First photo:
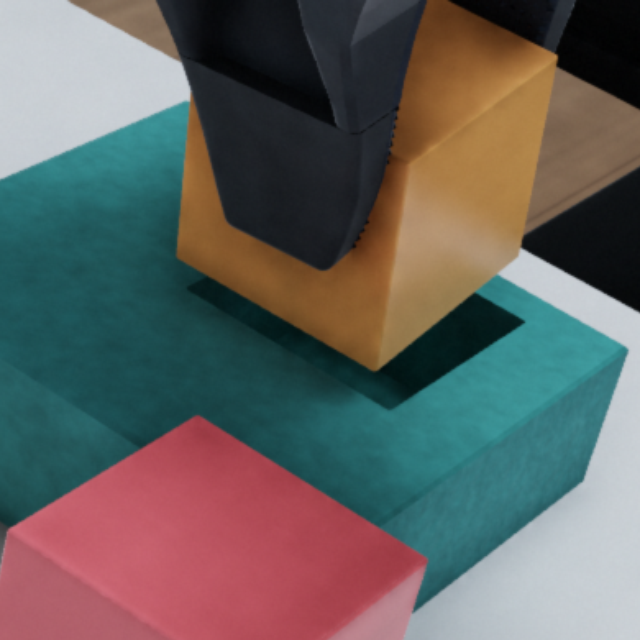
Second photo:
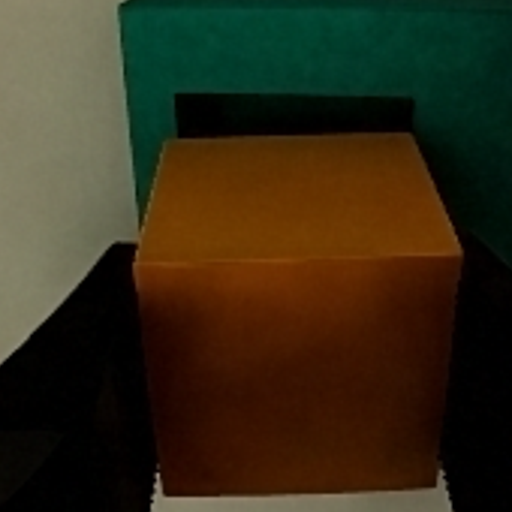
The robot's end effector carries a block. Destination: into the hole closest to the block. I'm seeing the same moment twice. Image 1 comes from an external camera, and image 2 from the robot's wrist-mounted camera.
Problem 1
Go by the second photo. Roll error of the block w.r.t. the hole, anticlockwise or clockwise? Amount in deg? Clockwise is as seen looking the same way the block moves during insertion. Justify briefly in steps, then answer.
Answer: Across its leading end, its midline runs from [174, 245] to [408, 239]
Matched to the hole, that would run from [174, 246] to [408, 238]
So it's rolled about 0°
Final answer: 0 deg
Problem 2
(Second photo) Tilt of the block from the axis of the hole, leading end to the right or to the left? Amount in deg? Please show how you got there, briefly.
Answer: Leading end at [291, 242]
30 mm back along its center line: [297, 346]
If it were straight, that would be at [262, 343]
The difference has a component of 34.7 px to the right
At about 7.14 px/mm, that's 34.7 / 7.14 = 4.9 mm
Its tail end leans asin(4.9 / 30) = 9° that way, so its leading end points to the left
Final answer: 9 deg left
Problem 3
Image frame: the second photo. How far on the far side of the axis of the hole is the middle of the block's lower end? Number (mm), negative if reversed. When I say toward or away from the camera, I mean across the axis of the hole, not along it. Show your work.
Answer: The second photo: leading end at [291, 242], hole at [294, 204]
The first photo: leading end at [349, 258], hole at [358, 305]
Let g be the gap along the axis, d the offset away from the second photo's camera, and s the offset to the right in the second photo
s ≈ 1.3 mm
In the second photo it looks 6.4 mm out along the axis: 0.45 g + 0.89 d - 0.01 s = 6.4
In the first photo it looks 6.9 mm out along the axis: 0.85 g + 0.36 d - 0.38 s = 6.9
Solving: g = 7.2 mm, d = 3.6 mm
Final answer: 3.6
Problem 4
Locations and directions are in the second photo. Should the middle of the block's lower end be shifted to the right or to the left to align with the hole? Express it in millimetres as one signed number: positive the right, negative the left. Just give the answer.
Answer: -1.3
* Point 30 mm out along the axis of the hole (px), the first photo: [401, 146]
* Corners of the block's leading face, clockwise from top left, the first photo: [174, 258], [326, 153], [519, 257], [374, 375]
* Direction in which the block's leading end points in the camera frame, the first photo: [-0.11, 0.76, 0.64]
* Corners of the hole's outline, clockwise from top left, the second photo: [173, 92], [415, 98], [405, 308], [190, 295]
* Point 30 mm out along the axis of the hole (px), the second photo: [267, 293]
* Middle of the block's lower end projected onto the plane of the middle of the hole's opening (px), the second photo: [296, 223]
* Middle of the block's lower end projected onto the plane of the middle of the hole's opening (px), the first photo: [339, 295]
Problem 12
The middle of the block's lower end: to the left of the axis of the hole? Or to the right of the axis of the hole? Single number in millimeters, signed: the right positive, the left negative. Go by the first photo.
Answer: -3.5
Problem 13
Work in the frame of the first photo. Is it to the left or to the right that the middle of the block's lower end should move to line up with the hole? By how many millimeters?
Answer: 3.5 mm right
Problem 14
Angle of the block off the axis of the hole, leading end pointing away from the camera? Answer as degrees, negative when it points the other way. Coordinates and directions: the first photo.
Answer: 8
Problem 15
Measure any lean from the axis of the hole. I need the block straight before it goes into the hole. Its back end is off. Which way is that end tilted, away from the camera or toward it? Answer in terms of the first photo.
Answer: Toward the camera.
